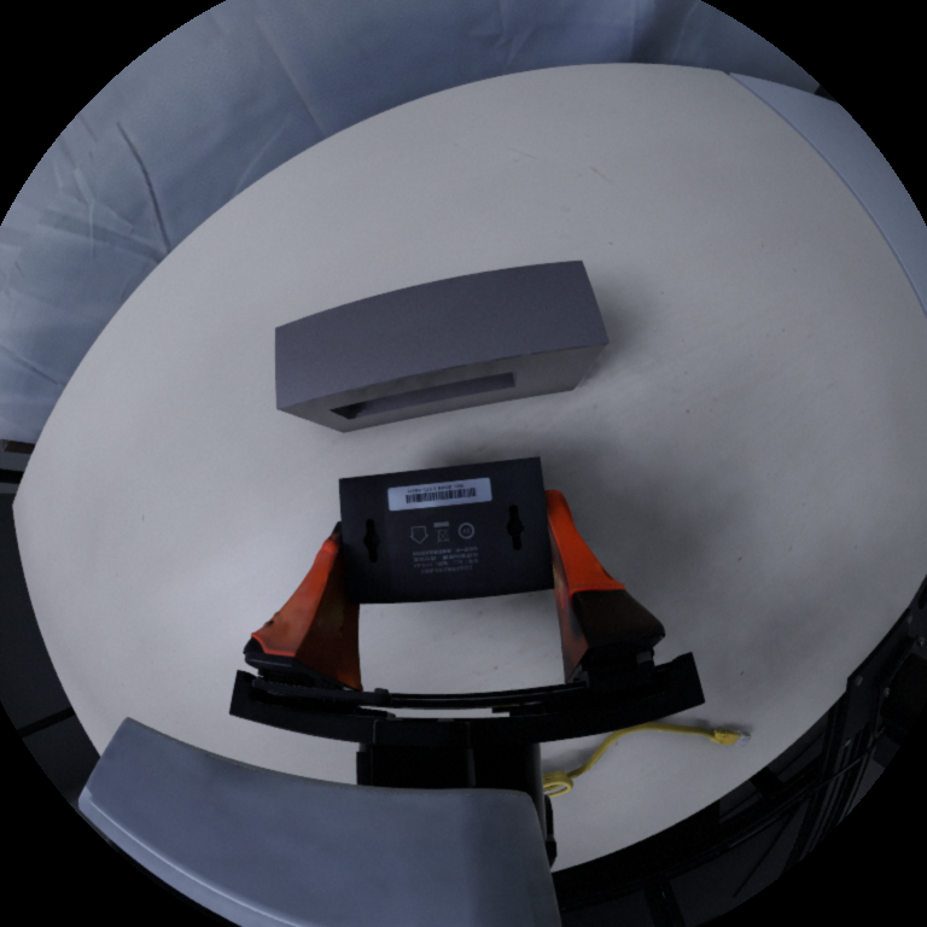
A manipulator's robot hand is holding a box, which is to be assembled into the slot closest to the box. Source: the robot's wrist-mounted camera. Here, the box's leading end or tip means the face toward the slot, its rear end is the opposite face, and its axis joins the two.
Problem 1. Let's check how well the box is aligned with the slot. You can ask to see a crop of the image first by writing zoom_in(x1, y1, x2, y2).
zoom_in(270, 250, 640, 620)
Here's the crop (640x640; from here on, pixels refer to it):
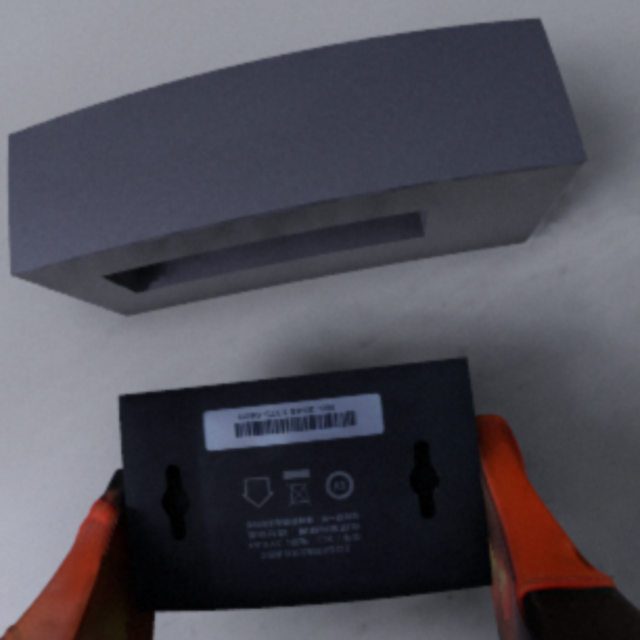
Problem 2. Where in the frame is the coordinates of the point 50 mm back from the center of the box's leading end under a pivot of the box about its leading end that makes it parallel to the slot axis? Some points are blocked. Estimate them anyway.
(327, 582)
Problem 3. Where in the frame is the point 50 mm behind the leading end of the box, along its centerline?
(313, 587)
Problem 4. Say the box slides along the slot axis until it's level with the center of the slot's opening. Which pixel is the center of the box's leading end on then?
(272, 249)
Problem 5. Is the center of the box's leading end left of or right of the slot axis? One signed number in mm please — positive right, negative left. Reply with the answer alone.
1.6
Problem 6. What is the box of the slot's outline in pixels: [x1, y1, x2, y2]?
[100, 209, 428, 293]
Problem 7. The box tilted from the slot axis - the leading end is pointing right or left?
right
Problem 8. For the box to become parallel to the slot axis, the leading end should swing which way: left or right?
left
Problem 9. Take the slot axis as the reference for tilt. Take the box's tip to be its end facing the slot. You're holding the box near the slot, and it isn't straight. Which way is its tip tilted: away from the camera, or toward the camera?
away
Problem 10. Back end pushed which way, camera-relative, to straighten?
Away from the camera.
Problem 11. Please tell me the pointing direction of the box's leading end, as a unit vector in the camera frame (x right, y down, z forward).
[-0.10, -0.98, 0.17]
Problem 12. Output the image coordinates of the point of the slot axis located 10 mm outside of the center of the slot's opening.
(272, 290)
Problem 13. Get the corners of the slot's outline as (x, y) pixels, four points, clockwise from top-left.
(100, 276), (428, 209), (424, 236), (136, 293)
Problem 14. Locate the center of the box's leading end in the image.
(293, 383)
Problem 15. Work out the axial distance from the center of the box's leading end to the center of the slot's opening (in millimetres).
34.4 mm
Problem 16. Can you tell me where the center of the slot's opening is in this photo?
(266, 253)
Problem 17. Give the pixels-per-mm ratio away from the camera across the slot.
1.1
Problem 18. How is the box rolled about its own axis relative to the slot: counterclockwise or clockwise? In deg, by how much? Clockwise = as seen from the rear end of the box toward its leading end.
clockwise, 3 degrees
